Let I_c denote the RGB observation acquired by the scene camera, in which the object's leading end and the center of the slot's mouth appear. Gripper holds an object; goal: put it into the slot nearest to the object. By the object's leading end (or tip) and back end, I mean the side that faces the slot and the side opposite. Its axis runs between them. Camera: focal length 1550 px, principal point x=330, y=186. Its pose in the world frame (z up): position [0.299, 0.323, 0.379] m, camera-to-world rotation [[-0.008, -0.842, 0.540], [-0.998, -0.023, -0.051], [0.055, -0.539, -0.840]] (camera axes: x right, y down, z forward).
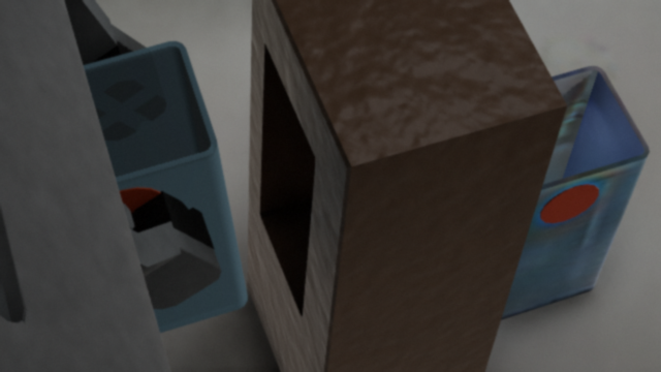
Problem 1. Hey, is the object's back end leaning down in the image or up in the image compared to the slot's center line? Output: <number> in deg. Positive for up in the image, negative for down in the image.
-1

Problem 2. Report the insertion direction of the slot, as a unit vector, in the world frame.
[0.34, -0.94, 0.00]

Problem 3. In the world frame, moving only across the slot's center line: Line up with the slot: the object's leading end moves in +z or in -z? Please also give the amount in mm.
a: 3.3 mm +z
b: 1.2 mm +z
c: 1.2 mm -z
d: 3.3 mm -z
d

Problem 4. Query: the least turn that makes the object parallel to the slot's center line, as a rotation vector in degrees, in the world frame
[6, 2, 3]

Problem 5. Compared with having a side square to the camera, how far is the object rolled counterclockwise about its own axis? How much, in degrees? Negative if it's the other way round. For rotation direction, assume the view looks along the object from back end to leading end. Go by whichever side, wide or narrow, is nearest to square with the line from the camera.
32

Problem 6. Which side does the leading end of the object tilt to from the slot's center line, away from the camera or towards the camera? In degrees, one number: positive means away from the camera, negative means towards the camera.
-7

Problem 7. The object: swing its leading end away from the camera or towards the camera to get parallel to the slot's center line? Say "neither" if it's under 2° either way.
away
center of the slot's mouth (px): x=284, y=189
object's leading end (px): x=219, y=180
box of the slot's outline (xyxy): [259, 42, 315, 320]
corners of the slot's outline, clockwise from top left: x=264, y=42, x=315, y=158, x=302, y=320, x=259, y=214
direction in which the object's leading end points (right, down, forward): [0.95, -0.28, 0.12]
